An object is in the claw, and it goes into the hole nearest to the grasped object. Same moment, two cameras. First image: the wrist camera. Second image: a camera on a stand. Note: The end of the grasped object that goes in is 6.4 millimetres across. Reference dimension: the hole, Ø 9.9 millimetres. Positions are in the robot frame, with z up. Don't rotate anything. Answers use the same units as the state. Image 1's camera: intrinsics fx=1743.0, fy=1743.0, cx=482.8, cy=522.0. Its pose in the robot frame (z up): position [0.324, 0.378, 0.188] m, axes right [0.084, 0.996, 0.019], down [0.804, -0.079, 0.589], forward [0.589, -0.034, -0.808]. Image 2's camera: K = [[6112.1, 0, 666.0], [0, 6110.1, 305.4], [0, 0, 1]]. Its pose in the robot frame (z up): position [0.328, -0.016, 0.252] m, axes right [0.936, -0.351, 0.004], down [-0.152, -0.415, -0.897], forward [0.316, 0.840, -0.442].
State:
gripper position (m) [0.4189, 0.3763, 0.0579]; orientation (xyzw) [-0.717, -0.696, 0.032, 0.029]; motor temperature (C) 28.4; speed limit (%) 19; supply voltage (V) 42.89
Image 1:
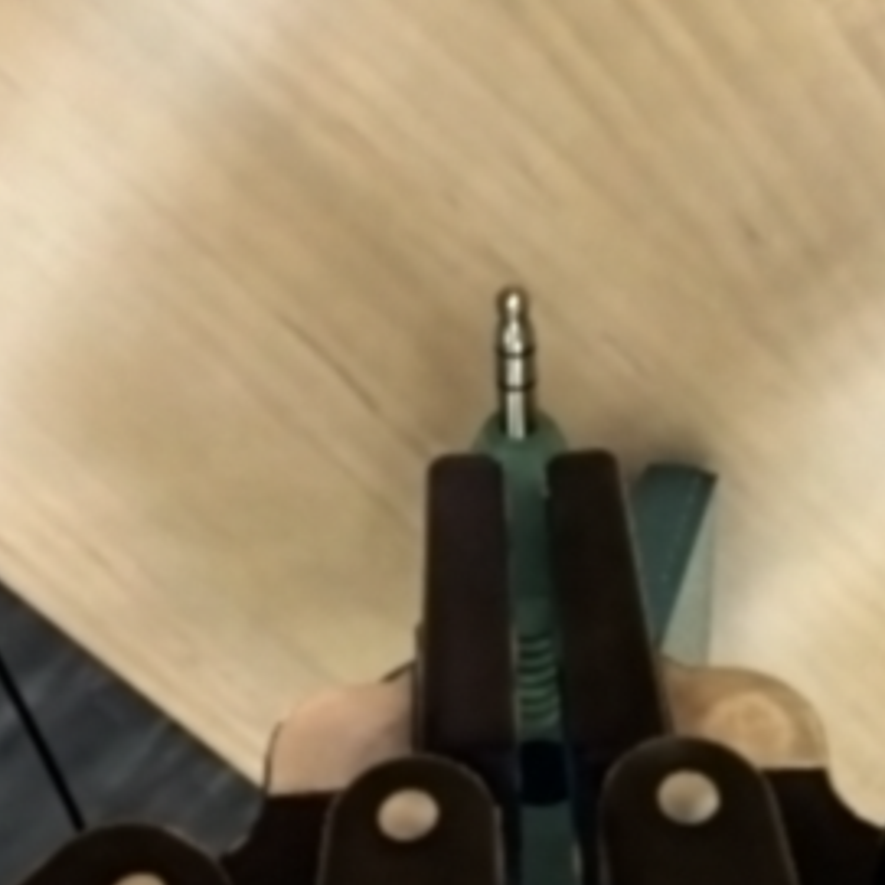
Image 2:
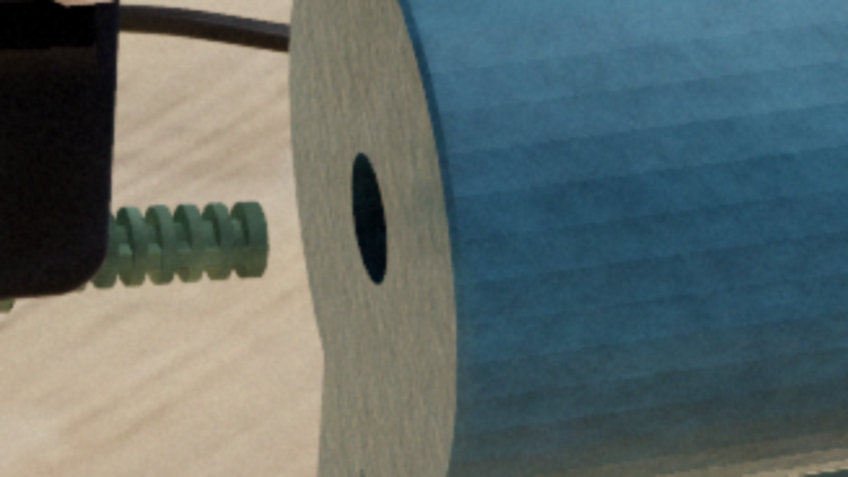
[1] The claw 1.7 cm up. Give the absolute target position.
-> [0.4189, 0.3763, 0.0749]

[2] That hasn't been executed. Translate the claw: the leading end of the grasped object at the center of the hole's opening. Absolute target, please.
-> [0.4275, 0.3764, 0.0581]

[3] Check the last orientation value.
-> [-0.717, -0.696, 0.032, 0.029]
